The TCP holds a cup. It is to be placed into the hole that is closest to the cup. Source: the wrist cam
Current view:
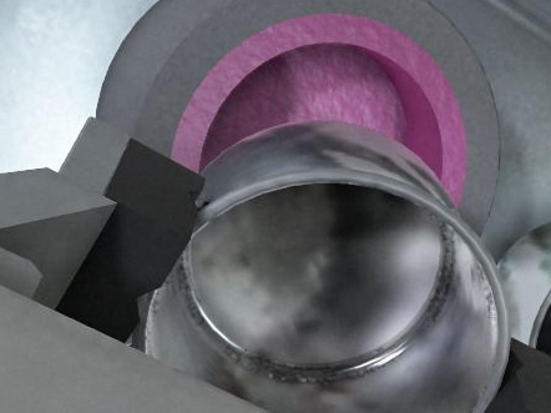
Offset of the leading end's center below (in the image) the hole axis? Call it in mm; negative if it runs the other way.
3.8
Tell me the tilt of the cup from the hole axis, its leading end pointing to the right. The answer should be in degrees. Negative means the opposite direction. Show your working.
Leading end at (316, 252)
20 mm back along its center line: (322, 329)
If it were straight, that would be at (373, 306)
The difference has a component of 48.0 px to the left
At about 8.1 px/mm, that's 48.0 / 8.1 = 5.9 mm
Its back end leans asin(5.9 / 20) = 17° that way, so its leading end points to the right
Final answer: 17
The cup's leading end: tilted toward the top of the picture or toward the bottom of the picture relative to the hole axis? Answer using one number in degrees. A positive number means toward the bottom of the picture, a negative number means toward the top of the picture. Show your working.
Leading end at (316, 252)
20 mm back along its center line: (322, 329)
If it were straight, that would be at (373, 306)
The difference has a component of 19.5 px toward the bottom of the picture
At about 8.08 px/mm, that's 19.5 / 8.08 = 2.4 mm
Its back end leans asin(2.4 / 20) = 7° that way, so its leading end points toward the top of the picture
Final answer: -7
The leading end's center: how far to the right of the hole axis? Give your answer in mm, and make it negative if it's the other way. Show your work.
Leading end at (316, 252), hole at (326, 171)
Gap along the axis ≈ 26.4 mm
Pushed straight in, it lands at (260, 201)
Its miss has a component of 66.2 px to the left
Scale that way ≈ 5.96 px/mm
Offset = 66.2 / 5.96 = 11.1 mm
Final answer: -11.1
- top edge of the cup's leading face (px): (315, 116)
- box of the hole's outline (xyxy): [198, 42, 442, 294]
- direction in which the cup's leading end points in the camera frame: [-0.08, -0.32, 0.95]
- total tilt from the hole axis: 19°
